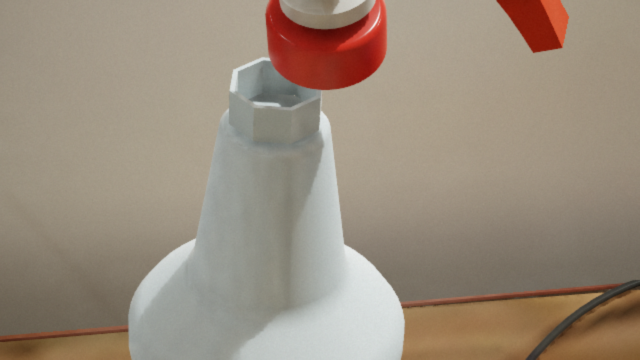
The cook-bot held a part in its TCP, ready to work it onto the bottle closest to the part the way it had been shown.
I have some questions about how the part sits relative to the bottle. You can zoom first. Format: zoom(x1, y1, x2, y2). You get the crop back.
zoom(190, 0, 540, 350)
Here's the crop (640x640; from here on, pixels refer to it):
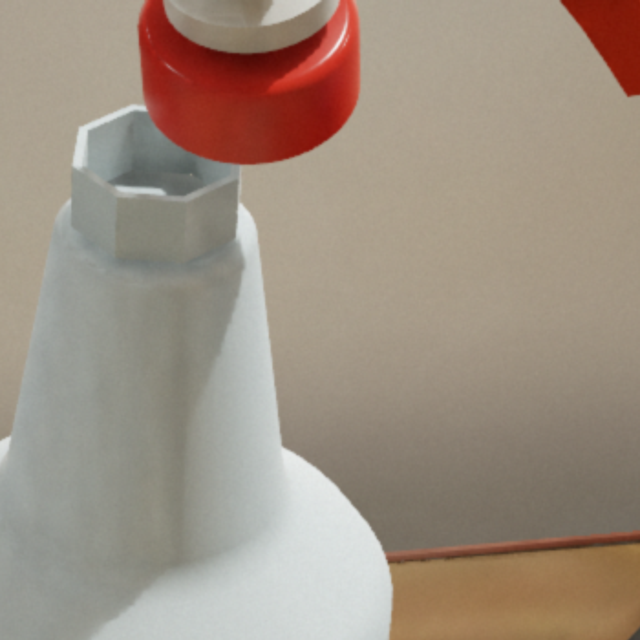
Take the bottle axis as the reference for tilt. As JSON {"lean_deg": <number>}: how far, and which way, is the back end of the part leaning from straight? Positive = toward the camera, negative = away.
{"lean_deg": 13.4}
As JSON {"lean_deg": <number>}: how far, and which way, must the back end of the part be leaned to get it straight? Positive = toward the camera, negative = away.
{"lean_deg": -13.4}
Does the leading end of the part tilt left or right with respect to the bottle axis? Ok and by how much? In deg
right, 4.5°
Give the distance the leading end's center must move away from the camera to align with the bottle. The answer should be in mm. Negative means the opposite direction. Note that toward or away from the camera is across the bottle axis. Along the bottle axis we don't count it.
3.5
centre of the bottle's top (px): (158, 152)
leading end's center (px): (251, 84)
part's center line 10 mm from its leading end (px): (249, 37)
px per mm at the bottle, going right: 6.5
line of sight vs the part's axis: 43.9°
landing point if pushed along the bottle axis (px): (246, 169)
